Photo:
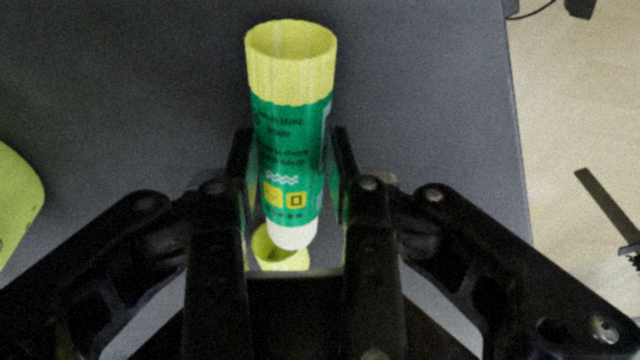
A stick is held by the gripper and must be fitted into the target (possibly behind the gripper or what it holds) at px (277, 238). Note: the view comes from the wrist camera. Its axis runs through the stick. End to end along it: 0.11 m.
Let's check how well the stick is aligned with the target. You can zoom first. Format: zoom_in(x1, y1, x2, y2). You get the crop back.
zoom_in(170, 110, 380, 320)
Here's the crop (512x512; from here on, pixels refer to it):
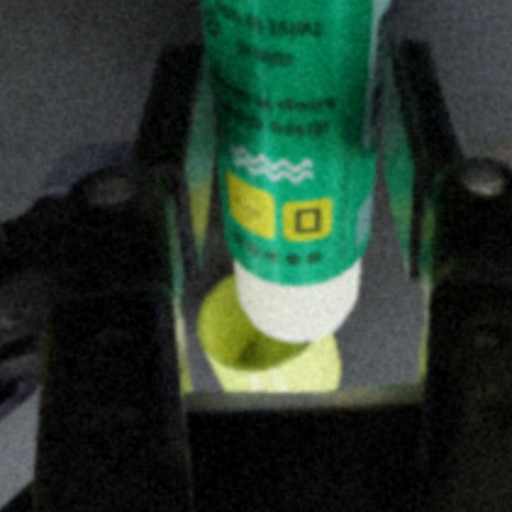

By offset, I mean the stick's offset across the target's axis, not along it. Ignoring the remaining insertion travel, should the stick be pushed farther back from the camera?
Yes.

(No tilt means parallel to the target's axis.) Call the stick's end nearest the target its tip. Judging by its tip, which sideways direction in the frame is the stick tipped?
Left

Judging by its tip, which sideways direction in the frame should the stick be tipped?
Right

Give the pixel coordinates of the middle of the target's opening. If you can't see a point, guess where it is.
x=260, y=314

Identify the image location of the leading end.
x=298, y=296

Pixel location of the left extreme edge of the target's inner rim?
x=204, y=334

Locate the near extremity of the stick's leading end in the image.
x=314, y=341

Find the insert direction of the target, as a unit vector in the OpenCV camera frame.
[0.12, 0.68, 0.73]

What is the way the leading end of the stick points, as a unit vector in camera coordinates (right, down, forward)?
[-0.06, 0.68, 0.73]

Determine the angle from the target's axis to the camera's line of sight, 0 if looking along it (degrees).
36°

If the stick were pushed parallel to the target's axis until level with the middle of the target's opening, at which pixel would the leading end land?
x=304, y=317
